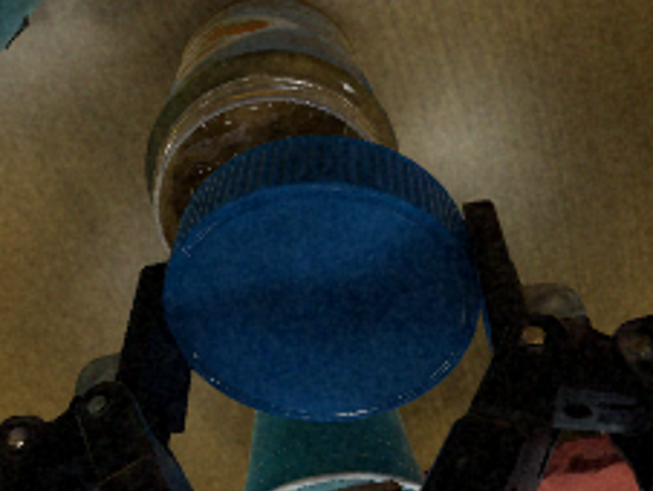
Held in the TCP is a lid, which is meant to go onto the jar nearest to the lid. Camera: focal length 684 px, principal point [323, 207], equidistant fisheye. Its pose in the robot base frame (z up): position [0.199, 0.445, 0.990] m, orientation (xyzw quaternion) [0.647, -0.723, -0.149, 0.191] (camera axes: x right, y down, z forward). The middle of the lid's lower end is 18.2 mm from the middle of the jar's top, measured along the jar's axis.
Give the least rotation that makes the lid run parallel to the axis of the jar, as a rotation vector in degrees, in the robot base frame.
[6, 5, 0]
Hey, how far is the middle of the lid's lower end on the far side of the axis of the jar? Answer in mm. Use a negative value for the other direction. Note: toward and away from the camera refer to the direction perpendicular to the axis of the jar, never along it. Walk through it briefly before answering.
Leading end at [322, 267], jar at [274, 212]
Gap along the axis ≈ 18.2 mm
Pushed straight on, it lands at [316, 230]
Its miss has a component of 22.7 px farther from the camera
Scale that way ≈ 3.32 px/mm
Offset = 22.7 / 3.32 = 6.8 mm
Answer: 6.8
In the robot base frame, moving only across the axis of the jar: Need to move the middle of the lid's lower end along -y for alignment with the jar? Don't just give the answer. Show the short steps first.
Move right ≈ -10.7 mm, along [-0.02, -1.00, 0.00]
Move farther from the camera ≈ -6.8 mm, along [-1.00, 0.02, 0.00]
y: -10.7 × -1.0 + -6.8 × 0.02 = 10.6 mm
Answer: no
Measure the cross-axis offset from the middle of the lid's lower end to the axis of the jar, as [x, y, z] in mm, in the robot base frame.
[7.1, 10.5, 0.0]
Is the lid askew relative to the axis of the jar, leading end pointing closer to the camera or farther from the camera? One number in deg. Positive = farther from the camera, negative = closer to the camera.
-5
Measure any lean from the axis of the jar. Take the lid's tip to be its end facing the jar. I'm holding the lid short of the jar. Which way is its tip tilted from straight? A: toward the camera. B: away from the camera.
A
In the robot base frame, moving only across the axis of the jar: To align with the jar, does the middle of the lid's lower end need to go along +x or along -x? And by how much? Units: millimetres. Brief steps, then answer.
Move right ≈ -10.7 mm, along [-0.02, -1.00, 0.00]
Move farther from the camera ≈ -6.8 mm, along [-1.00, 0.02, 0.00]
x: -10.7 × -0.02 + -6.8 × -1.0 = 7.0 mm
Answer: +x, 7.0 mm
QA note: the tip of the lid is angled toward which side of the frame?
Right
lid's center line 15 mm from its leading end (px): [320, 307]
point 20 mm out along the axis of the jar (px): [276, 251]
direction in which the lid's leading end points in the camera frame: [0.02, -0.54, 0.84]
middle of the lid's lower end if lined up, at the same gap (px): [275, 247]
